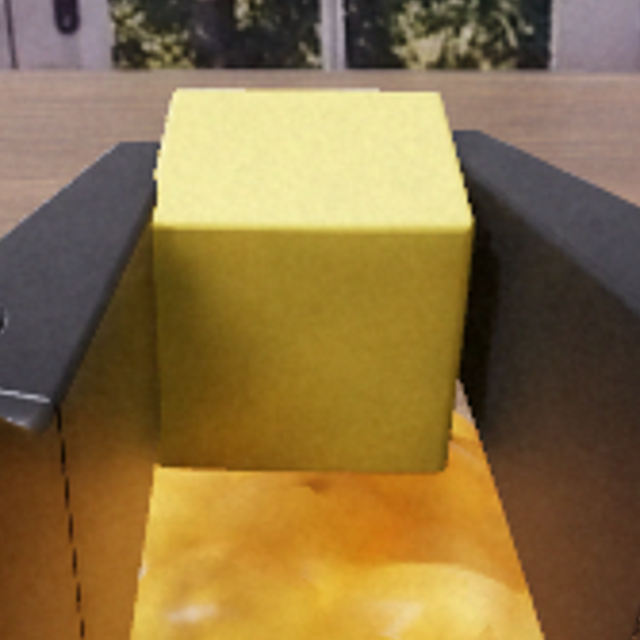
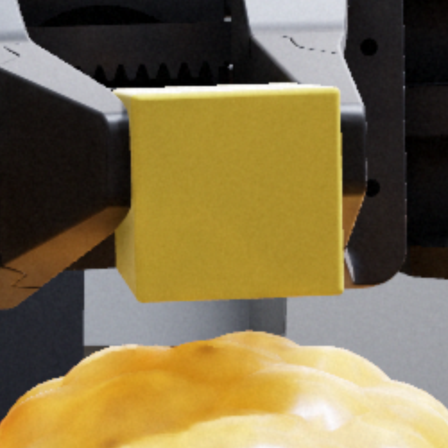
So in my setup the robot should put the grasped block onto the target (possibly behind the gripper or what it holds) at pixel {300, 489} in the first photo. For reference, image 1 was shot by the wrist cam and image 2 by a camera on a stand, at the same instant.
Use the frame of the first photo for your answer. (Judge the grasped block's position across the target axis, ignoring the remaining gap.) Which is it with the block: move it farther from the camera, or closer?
Move it closer to the camera, 2.8 mm.
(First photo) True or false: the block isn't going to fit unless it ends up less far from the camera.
True
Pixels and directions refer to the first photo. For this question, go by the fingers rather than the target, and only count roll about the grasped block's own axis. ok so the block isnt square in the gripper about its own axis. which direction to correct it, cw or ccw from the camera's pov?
ccw
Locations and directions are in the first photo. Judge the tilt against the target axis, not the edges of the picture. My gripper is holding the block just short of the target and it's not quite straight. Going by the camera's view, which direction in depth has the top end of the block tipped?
Toward the camera
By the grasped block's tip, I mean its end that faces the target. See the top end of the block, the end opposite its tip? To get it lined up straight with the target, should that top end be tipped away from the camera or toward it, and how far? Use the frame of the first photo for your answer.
Away from the camera, 7 degrees.
